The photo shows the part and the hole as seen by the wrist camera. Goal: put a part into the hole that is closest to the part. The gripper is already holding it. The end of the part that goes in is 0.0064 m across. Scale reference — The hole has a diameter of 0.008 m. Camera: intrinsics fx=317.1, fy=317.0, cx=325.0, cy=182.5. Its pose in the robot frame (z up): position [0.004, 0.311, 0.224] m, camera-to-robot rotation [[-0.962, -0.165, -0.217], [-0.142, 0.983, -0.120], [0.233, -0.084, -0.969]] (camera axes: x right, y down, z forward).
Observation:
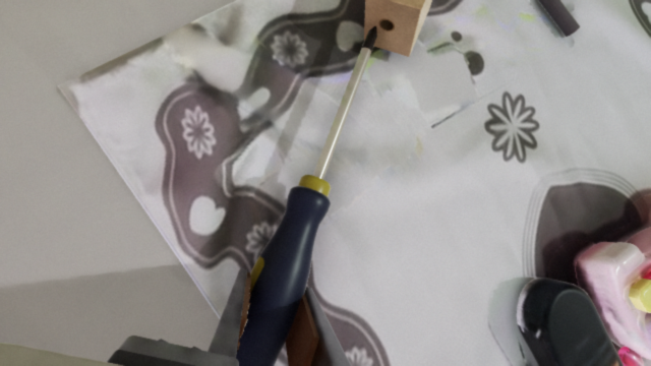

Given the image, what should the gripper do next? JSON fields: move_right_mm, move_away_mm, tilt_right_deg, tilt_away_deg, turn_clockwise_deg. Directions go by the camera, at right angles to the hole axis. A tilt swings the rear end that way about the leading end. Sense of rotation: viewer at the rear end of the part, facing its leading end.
{"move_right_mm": 5.7, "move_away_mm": -2.9, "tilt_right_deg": -3, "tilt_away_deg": 1, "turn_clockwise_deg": 0}
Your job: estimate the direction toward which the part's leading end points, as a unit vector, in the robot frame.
[-0.22, -0.97, -0.02]
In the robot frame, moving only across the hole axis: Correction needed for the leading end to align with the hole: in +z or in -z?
+z
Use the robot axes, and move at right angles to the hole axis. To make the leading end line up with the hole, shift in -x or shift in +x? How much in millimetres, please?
-x, 5.1 mm
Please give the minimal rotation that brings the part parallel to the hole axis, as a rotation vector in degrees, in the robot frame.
[-1, 0, -3]
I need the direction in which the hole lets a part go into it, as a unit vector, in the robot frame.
[-0.27, -0.96, 0.00]
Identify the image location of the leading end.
(375, 27)
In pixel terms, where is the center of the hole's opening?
(386, 25)
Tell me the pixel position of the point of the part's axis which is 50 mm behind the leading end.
(347, 100)
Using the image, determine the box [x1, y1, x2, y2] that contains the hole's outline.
[380, 20, 393, 30]
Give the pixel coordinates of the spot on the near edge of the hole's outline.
(388, 20)
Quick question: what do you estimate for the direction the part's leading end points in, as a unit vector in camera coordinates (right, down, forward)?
[0.35, -0.92, 0.19]
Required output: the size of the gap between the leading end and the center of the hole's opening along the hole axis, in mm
2.1 mm
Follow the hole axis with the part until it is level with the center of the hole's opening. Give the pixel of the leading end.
(376, 24)
